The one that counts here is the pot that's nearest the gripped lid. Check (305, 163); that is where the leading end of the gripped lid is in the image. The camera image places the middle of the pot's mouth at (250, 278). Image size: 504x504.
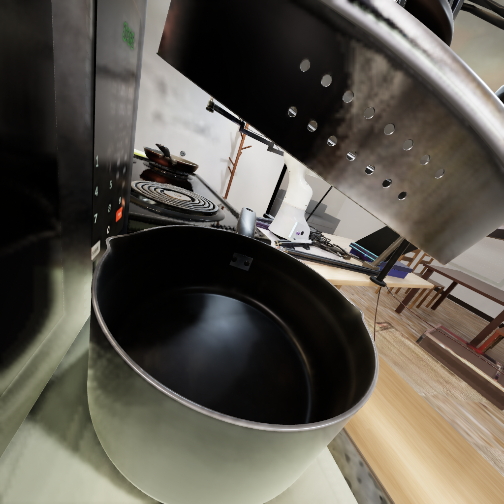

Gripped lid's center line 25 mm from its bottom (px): (331, 127)
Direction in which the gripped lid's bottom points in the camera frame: [-0.53, 0.70, 0.47]
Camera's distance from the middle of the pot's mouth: 16.8 cm
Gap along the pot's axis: 96 mm
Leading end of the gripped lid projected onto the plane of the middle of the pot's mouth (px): (258, 275)
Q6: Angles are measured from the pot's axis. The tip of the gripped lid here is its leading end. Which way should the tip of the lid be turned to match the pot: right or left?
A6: Right
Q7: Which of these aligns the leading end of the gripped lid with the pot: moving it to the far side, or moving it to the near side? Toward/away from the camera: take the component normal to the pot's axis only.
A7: Near side
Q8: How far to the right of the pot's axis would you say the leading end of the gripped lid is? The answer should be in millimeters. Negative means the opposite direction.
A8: 5
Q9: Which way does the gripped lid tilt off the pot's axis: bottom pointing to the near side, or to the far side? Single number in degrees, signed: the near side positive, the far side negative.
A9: -7
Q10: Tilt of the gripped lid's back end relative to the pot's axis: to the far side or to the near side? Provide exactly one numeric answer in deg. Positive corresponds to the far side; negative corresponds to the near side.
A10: -7
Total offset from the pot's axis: 12 mm
